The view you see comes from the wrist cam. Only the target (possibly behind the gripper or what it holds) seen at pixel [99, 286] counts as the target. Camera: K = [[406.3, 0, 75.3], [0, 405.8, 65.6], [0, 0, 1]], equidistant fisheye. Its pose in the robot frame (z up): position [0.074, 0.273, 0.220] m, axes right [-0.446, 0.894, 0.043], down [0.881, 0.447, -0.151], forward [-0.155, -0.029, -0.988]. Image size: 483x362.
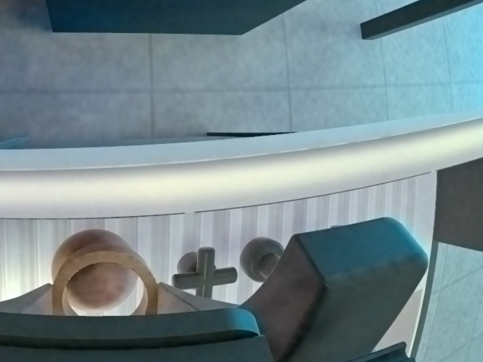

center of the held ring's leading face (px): [104, 289]
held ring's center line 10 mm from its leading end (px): [104, 297]
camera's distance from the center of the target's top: 17.9 cm
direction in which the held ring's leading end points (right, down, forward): [0.06, 0.24, 0.97]
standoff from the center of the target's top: 4 mm
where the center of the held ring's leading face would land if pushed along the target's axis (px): [103, 285]
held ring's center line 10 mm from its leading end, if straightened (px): [107, 299]

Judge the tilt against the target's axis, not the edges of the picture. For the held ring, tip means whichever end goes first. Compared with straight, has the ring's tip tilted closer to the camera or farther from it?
Farther from the camera.

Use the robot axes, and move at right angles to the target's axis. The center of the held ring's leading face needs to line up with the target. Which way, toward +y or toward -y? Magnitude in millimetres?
-y, 2 mm

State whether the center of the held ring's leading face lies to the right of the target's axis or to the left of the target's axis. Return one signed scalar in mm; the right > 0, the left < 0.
+2

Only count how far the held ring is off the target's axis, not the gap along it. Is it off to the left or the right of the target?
right

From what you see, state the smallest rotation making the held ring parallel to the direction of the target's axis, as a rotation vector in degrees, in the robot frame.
[-8, 2, 0]

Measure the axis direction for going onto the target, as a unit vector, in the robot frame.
[0.00, 0.00, -1.00]

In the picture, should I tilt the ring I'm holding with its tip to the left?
Yes

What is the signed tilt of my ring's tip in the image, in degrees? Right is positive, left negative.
4°
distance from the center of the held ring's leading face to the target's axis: 2 mm
